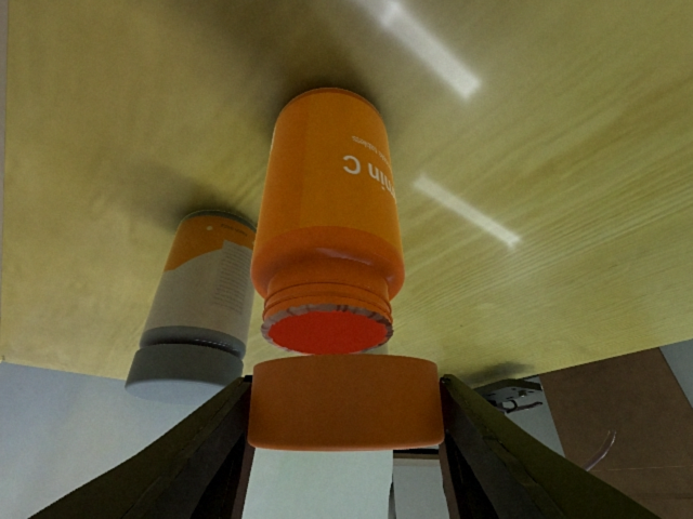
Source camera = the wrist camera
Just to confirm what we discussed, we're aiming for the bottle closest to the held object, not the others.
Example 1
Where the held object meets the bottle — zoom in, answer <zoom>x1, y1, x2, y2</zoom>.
<zoom>210, 219, 510, 519</zoom>
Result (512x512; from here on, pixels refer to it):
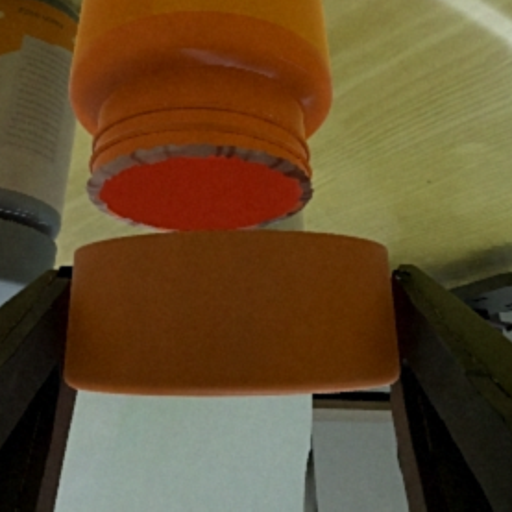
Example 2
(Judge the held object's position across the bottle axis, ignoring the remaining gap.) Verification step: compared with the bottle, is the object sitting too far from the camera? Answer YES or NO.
NO
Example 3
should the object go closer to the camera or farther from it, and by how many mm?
farther from the camera, 3.0 mm
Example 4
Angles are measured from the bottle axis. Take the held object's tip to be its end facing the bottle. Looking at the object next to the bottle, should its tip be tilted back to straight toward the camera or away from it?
Its tip should be tilted back away from the camera.
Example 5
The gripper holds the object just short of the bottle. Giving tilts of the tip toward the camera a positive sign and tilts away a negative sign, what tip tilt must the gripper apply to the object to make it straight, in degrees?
-10°
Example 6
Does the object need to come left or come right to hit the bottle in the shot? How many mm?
Left, 5.1 mm
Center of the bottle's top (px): [201, 199]
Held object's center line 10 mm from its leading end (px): [231, 320]
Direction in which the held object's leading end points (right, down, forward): [-0.01, -0.91, 0.42]
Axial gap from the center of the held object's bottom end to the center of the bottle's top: 10.7 mm
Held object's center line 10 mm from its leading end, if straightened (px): [232, 318]
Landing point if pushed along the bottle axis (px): [230, 192]
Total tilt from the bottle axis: 10°
